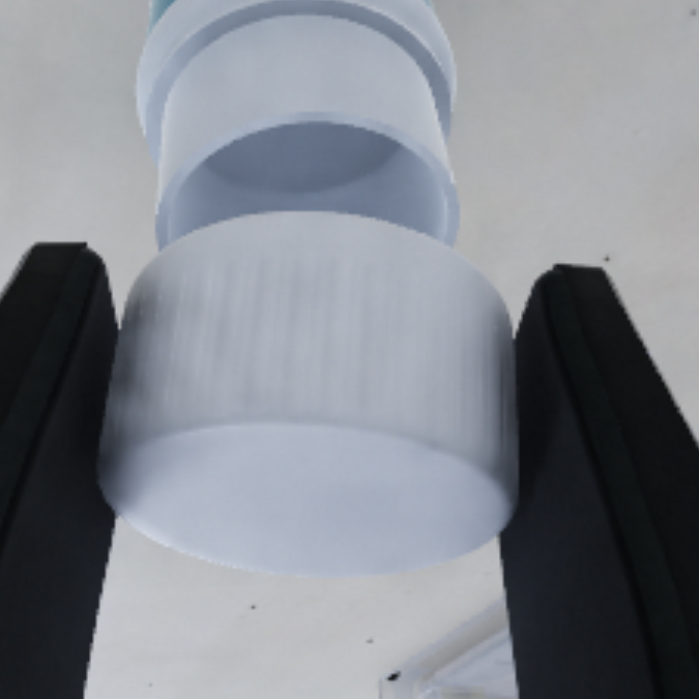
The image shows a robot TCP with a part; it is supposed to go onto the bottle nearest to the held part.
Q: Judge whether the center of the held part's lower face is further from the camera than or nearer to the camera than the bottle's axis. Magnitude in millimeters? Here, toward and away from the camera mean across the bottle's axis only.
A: further, 0.4 mm
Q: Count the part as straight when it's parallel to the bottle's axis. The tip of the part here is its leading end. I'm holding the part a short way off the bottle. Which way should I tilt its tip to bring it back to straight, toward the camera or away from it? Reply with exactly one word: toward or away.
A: away
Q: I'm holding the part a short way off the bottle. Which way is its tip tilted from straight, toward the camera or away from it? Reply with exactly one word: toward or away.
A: toward
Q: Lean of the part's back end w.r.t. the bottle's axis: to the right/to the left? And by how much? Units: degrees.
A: left, 8°
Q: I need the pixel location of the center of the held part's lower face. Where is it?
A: (318, 333)
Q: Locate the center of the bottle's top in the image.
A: (308, 232)
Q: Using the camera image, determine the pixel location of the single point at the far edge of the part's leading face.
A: (328, 422)
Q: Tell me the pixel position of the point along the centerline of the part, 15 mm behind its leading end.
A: (307, 481)
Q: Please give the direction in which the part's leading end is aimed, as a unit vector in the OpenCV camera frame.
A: [0.04, -0.84, 0.54]
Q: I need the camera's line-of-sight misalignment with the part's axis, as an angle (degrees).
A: 57°
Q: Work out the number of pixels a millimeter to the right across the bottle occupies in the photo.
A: 9.9
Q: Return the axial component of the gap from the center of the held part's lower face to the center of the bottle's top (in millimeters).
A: 12.8 mm
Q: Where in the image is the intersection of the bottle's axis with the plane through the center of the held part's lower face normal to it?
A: (317, 330)
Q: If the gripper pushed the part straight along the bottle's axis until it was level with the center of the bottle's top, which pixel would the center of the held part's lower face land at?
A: (309, 235)
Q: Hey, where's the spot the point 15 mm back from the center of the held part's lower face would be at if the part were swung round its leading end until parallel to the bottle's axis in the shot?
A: (331, 472)
